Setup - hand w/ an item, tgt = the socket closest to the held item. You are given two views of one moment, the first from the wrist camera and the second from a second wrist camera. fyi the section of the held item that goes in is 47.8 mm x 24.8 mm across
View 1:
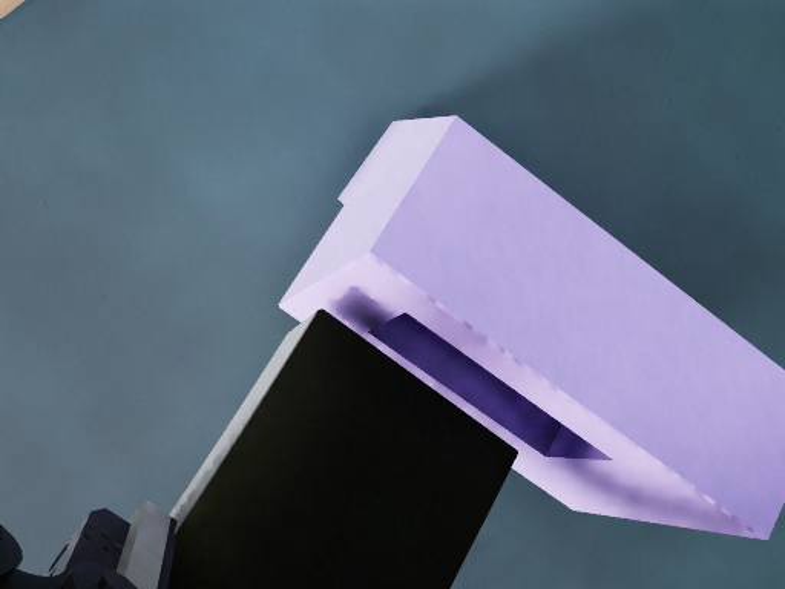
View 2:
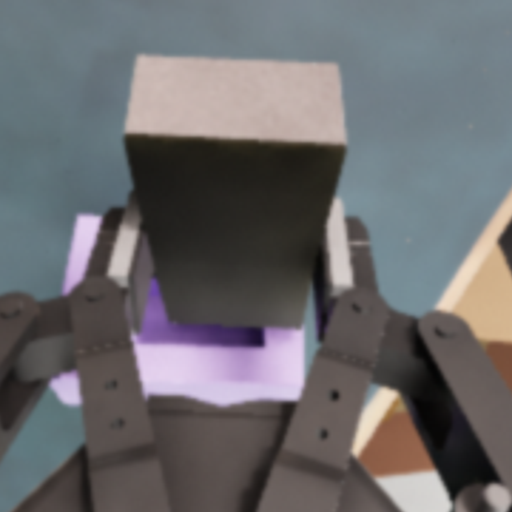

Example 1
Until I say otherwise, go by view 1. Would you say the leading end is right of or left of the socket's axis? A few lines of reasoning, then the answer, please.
Leading end at [398, 386], socket at [482, 391]
Gap along the axis ≈ 8.2 mm
Pushed straight in, it lands at [418, 352]
Its miss has a component of 74.7 px left
Scale that way ≈ 5.02 px/mm
Offset = 74.7 / 5.02 = 14.9 mm
=> Left
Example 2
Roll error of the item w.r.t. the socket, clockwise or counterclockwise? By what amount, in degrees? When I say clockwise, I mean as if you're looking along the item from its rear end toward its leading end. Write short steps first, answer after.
Across its leading end, its midline runs from [301, 316] to [489, 452]
Matched to the socket, that would run from [300, 317] to [490, 452]
So it's rolled about 1° clockwise
=> Clockwise, 1°
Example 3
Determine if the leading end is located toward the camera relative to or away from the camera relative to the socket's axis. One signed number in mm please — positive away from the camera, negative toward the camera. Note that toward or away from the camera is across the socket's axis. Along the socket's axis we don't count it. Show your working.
View 1: leading end at [398, 386], socket at [482, 391]
View 2: leading end at [237, 294], socket at [198, 311]
Let g be the gap along the axis, d the offset away from view 1's camera, and s the offset to the right in view 1
s ≈ -14.9 mm
In view 1 it looks 7.4 mm out along the axis: 0.97 g + 0.26 d + 0.01 s = 7.4
In view 2 it looks 3.9 mm out along the axis: 0.42 g + 0.9 d - 0.1 s = 3.9
Solving: g = 8.1 mm, d = -1.1 mm
=> -1.1
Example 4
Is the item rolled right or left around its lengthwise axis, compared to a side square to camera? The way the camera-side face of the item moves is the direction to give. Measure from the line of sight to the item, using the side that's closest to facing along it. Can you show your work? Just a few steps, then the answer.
Across its leading end, its midline runs from [301, 316] to [489, 452]
Square to the camera, that would run from [295, 324] to [501, 449]
So it's rolled about 17° right
=> Right
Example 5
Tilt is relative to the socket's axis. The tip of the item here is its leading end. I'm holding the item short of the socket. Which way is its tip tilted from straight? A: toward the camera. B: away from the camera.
B
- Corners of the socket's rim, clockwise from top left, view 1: [361, 327], [406, 312], [614, 460], [545, 456]
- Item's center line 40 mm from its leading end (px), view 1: [289, 568]
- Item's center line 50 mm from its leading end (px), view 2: [237, 229]
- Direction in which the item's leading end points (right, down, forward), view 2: [0.00, 0.49, 0.87]
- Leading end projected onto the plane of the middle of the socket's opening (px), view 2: [237, 303]
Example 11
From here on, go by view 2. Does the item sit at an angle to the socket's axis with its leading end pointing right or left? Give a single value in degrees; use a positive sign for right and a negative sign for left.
0
